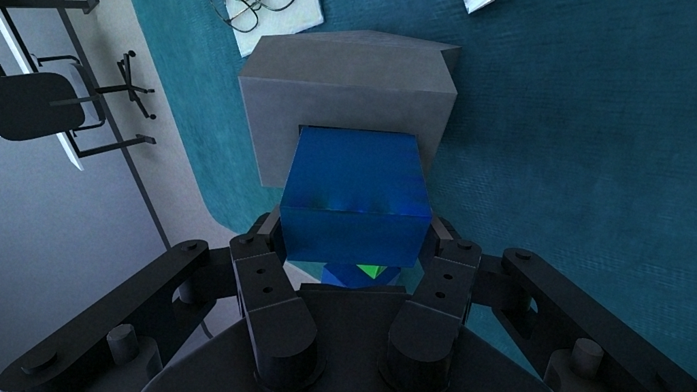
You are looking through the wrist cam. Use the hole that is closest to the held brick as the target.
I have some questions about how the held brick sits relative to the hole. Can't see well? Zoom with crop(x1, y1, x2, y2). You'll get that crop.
crop(220, 30, 460, 270)
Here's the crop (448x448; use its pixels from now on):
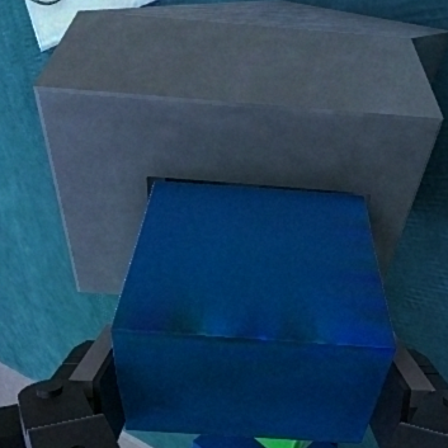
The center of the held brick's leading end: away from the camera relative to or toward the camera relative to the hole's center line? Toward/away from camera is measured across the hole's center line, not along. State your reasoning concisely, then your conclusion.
Leading end at (254,238), hole at (254,239)
Gap along the axis ≈ 2.8 mm
Pushed straight in, it lands at (255,233)
Its miss has a component of 6.2 px toward the camera
Scale that way ≈ 2.35 px/mm
Offset = 6.2 / 2.35 = 2.6 mm
=> toward
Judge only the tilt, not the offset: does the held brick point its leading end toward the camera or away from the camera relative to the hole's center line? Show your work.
If it were straight, the held brick would be seen about 41° from end-on
It's seen about 37° from end-on
Its tail end leans 41 - 37 = 4° toward the camera, so its leading end points away from the camera
=> away
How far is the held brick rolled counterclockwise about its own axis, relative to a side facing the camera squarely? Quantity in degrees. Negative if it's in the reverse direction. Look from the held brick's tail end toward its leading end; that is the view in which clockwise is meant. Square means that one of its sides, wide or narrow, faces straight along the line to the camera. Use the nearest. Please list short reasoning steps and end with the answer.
Across its leading end, its midline runs from (156,232) to (352,245)
Square to the camera, that would run from (157,237) to (353,240)
So it's rolled about 4° clockwise
=> -4
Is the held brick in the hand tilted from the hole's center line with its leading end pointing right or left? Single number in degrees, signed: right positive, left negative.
0
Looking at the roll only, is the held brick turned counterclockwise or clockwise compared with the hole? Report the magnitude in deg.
0 degrees
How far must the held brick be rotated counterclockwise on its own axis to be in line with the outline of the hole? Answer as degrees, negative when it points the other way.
0
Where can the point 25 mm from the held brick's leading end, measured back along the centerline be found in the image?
(253,290)
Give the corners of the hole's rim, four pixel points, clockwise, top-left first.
(146,176), (372,193), (343,291), (153,278)
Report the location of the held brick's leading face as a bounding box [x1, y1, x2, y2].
[153, 179, 365, 289]
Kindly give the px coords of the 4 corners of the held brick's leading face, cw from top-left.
(153,179), (365,194), (341,289), (158,277)
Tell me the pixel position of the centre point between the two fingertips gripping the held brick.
(249,360)
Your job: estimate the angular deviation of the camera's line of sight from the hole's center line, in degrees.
41 degrees
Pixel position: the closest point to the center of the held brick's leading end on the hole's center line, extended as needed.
(253,244)
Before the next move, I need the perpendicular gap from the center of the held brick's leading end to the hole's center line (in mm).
2.6 mm
